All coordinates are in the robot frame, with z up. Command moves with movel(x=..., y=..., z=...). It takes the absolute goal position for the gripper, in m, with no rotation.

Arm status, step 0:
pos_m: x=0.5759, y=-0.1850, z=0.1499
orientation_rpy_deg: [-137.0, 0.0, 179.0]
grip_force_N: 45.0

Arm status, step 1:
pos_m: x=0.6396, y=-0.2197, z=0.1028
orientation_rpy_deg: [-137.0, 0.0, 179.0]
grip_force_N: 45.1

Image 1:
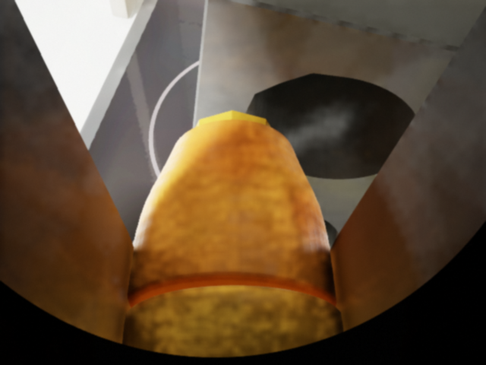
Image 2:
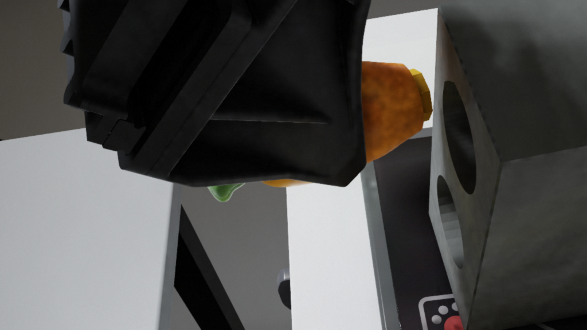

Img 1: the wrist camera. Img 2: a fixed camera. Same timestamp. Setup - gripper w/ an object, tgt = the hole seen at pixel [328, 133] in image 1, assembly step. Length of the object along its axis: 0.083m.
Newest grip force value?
45.1 N
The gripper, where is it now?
x=0.6396, y=-0.2197, z=0.1028
